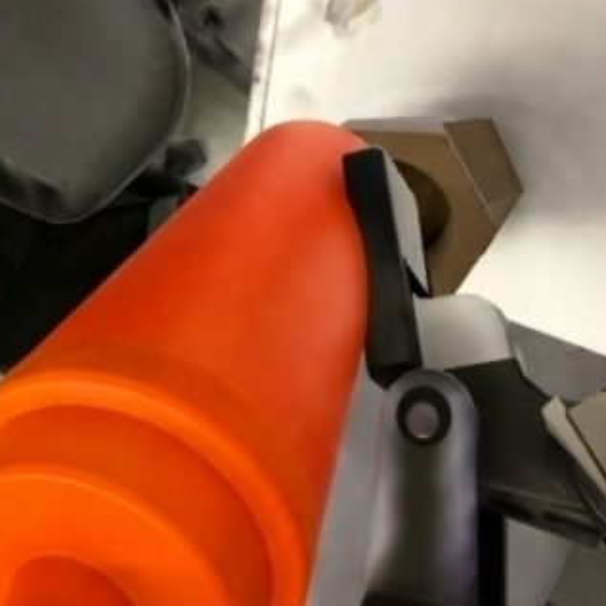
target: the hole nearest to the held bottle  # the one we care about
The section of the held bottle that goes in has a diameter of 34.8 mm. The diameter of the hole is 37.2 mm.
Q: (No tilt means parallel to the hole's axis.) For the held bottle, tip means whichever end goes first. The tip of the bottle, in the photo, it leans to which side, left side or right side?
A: right

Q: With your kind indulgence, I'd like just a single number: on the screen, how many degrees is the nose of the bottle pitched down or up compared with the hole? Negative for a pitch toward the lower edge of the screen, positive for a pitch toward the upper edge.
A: +9.9°

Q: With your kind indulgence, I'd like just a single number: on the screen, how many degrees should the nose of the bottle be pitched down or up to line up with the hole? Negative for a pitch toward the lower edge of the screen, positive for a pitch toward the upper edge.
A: -9.9°

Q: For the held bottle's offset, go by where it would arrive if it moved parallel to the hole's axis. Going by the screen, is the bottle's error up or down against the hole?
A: The error is up on the screen.

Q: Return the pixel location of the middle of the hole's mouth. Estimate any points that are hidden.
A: (384, 225)

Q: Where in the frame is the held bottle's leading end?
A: (310, 198)

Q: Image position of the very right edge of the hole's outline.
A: (453, 229)

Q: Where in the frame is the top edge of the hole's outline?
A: (385, 158)

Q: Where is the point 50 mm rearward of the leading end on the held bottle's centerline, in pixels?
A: (239, 325)

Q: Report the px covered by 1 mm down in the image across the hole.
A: 3.5

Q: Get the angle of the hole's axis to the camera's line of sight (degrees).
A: 13.7°

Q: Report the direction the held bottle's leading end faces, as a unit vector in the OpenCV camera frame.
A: [0.23, -0.28, 0.93]

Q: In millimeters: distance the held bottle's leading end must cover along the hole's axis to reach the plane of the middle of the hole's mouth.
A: Unclear from nearly end-on: about 43 to 63 mm. A look from the side would settle it.

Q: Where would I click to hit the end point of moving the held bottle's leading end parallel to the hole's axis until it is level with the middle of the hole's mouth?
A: (340, 166)

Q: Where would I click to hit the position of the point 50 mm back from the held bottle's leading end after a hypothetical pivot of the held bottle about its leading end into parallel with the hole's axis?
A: (247, 267)
